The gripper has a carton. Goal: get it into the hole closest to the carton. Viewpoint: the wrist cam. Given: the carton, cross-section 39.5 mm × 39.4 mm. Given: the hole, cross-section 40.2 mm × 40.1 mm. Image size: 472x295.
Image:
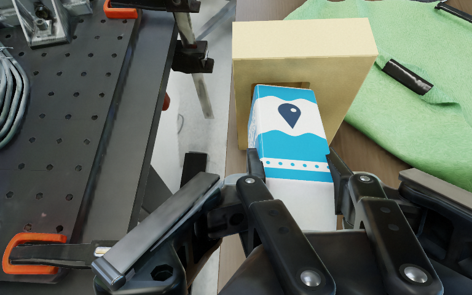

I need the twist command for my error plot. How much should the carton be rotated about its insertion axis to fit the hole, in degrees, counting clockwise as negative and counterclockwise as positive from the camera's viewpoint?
8°

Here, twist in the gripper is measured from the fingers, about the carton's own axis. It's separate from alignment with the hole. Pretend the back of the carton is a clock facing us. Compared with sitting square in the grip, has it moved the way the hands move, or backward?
It has moved the way the hands move, 7°.

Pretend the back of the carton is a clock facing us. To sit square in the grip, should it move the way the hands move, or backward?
It should move backward, 7°.

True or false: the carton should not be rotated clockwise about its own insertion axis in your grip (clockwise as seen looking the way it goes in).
True

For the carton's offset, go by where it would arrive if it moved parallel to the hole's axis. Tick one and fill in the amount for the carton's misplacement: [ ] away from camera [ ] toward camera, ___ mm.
Toward camera, 4.6 mm

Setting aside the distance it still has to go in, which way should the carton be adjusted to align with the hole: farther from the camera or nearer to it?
Farther

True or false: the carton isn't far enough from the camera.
True

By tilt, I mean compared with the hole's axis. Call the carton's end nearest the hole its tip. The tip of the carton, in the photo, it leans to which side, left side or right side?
left

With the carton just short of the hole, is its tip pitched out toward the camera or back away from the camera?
Back away from the camera
